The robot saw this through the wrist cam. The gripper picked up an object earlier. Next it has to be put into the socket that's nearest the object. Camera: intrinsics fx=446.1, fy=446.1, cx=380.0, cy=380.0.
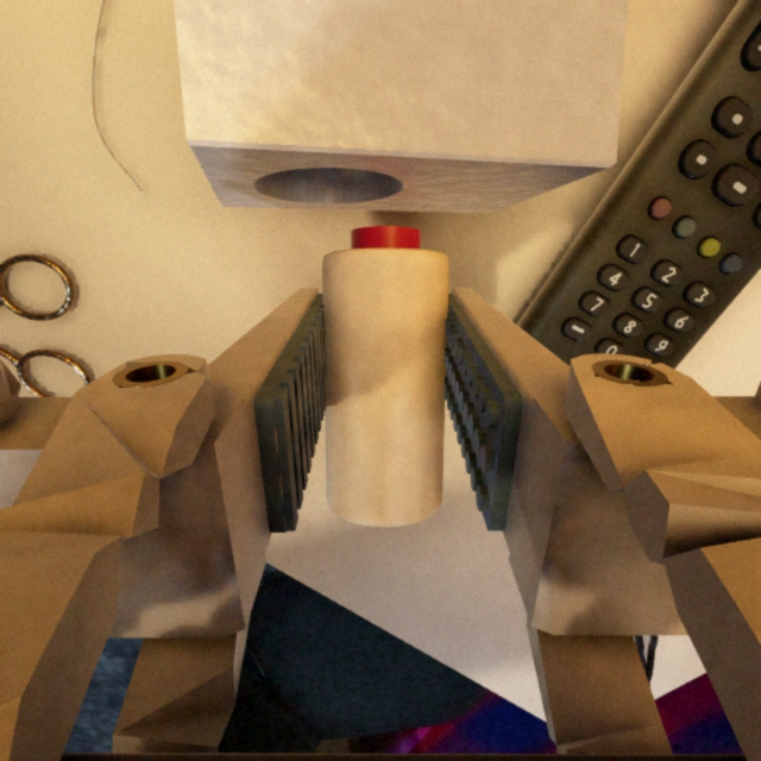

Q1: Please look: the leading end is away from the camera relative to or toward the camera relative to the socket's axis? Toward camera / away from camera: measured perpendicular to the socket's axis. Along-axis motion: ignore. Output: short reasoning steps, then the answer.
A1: Leading end at [385, 232], socket at [329, 188]
Gap along the axis ≈ 6.8 mm
Pushed straight in, it lands at [384, 195]
Its miss has a component of 8.0 px away from the camera
Scale that way ≈ 1.22 px/mm
Offset = 8.0 / 1.22 = 6.6 mm
Answer: Away

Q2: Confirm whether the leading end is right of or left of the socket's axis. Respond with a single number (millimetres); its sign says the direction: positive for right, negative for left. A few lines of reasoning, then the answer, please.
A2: Leading end at [385, 232], socket at [329, 188]
Gap along the axis ≈ 6.8 mm
Pushed straight in, it lands at [384, 195]
Its miss has a component of 54.9 px right
Scale that way ≈ 5.31 px/mm
Offset = 54.9 / 5.31 = 10.3 mm
Answer: 10.3

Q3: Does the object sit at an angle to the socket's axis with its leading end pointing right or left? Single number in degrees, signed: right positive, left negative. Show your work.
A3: Leading end at [385, 232]
50 mm back along its center line: [384, 471]
If it were straight, that would be at [389, 469]
The difference has a component of 5.7 px left
At about 4.57 px/mm, that's 5.7 / 4.57 = 1.2 mm
Its back end leans asin(1.2 / 50) = 1° that way, so its leading end points right
Answer: 1

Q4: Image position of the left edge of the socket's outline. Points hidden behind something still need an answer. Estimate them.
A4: [255, 189]

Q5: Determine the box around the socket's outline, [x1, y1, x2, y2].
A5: [253, 167, 403, 203]

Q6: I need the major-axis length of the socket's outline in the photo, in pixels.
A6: 150 px

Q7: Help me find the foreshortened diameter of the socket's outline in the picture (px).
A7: 36 px

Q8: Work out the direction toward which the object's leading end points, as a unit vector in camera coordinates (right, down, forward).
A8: [0.00, -0.99, -0.17]

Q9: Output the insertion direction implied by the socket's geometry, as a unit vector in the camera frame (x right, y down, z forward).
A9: [-0.02, -0.98, -0.19]
